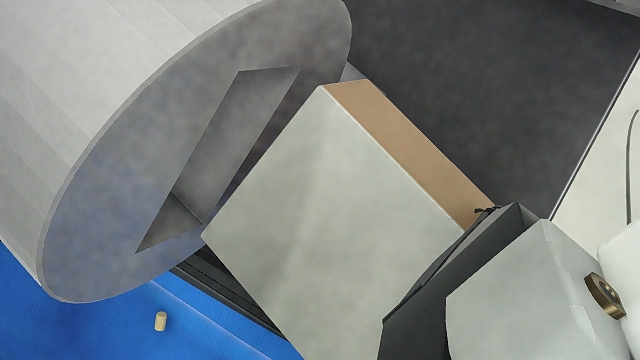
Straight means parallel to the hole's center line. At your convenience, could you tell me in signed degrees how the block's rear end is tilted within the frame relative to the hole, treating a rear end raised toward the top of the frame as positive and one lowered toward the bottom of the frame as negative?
-5°
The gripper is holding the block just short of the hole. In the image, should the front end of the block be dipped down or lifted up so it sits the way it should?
down
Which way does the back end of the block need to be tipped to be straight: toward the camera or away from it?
The back end needs to be tipped toward the camera.
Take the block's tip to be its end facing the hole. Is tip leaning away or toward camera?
toward
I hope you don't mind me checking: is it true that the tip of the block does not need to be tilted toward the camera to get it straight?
Yes
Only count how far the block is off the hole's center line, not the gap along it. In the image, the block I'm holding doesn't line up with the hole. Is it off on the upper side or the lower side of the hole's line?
upper
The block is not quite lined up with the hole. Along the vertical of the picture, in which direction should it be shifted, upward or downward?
Downward
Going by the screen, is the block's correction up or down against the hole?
The correction is down on the screen.
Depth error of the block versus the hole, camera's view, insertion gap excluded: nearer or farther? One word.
farther
